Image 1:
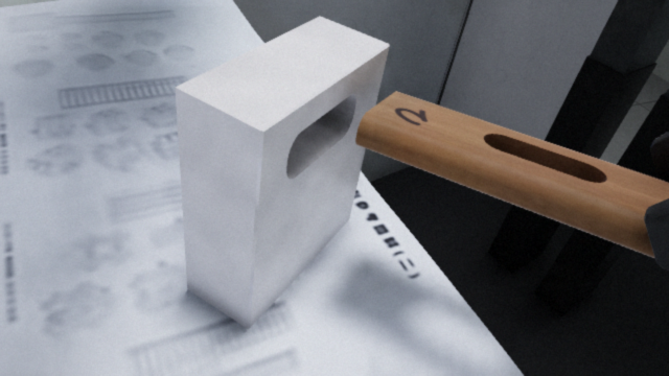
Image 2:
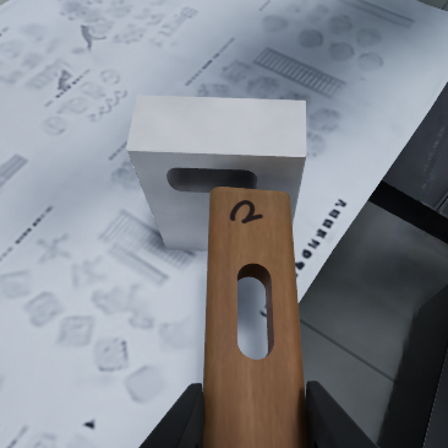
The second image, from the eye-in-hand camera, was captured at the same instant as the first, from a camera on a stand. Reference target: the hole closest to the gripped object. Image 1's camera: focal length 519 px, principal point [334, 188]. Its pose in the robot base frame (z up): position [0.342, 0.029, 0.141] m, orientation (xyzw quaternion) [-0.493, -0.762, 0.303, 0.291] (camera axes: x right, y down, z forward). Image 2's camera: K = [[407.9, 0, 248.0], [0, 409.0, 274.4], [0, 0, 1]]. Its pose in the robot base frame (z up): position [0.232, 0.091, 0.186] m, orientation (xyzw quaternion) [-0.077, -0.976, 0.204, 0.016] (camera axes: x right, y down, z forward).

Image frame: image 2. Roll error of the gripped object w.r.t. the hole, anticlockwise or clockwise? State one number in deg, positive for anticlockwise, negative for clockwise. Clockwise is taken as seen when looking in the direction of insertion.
-8

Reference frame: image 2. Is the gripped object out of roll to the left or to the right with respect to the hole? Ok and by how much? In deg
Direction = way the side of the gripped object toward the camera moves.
Right, 8°

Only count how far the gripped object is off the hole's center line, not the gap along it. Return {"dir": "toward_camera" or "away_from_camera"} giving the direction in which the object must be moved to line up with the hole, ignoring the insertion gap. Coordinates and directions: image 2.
{"dir": "away_from_camera"}

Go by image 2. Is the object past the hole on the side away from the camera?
No

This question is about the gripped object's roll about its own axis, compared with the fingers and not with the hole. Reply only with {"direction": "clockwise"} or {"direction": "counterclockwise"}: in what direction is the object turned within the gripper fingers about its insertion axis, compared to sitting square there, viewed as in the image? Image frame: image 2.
{"direction": "clockwise"}

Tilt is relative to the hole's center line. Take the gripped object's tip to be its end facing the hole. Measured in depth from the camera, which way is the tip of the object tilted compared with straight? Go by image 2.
Away from the camera

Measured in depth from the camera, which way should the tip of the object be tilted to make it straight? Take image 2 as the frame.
Toward the camera

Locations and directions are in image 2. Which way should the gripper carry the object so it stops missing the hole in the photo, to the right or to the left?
It should carry it to the left.

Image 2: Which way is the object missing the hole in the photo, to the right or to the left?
It's missing it to the right.

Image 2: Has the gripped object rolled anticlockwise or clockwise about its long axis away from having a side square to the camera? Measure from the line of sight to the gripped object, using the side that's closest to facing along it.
Clockwise
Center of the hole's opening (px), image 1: [323, 135]
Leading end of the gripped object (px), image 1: [378, 116]
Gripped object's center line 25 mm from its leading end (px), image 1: [463, 147]
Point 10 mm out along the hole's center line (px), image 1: [355, 150]
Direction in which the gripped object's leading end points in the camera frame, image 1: [-0.88, -0.37, 0.31]
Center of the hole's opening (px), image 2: [212, 181]
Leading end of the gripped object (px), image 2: [250, 197]
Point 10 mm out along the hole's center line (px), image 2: [210, 204]
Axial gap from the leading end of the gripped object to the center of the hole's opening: 8.6 mm
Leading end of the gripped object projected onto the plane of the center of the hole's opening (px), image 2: [251, 177]
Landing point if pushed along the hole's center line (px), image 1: [352, 105]

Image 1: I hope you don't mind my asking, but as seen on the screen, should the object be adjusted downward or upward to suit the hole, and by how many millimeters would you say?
Downward, 10.9 mm

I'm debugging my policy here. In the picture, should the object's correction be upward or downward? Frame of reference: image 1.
Downward
